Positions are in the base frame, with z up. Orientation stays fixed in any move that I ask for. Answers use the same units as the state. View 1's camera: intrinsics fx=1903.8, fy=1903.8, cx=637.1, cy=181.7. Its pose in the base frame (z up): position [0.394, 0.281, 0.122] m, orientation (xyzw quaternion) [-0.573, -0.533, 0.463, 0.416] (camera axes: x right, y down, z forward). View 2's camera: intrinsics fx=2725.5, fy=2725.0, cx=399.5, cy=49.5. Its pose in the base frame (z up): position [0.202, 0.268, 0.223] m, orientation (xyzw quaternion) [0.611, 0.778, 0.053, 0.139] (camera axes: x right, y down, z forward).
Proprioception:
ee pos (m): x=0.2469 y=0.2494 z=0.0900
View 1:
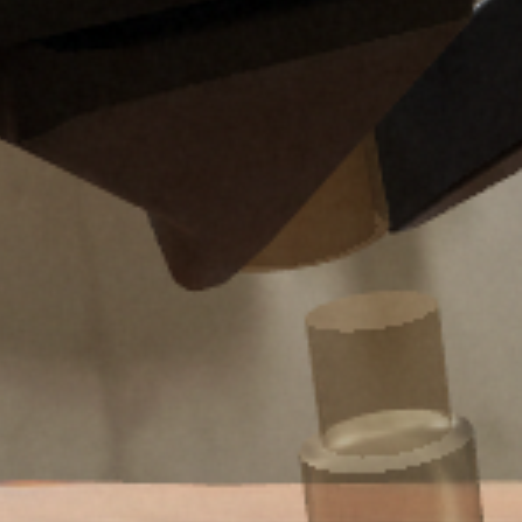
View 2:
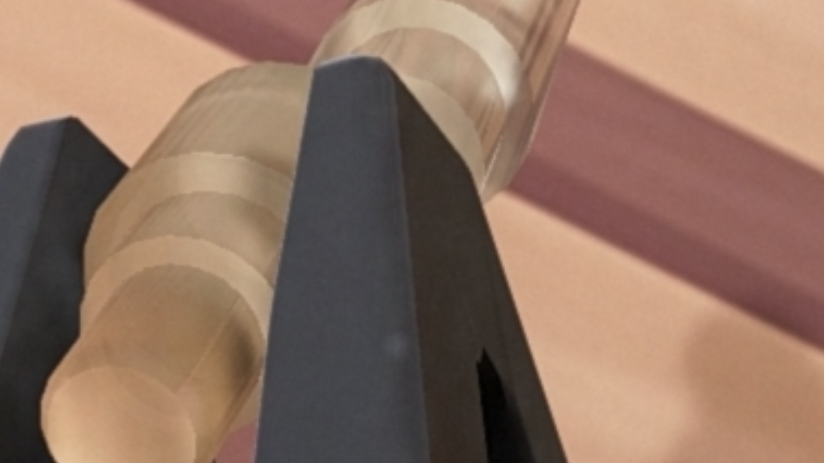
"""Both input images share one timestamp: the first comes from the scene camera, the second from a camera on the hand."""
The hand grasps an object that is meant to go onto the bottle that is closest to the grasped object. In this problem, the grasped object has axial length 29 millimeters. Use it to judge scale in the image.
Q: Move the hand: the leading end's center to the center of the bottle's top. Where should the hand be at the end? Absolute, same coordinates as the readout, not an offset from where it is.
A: x=0.2464 y=0.2541 z=0.0836
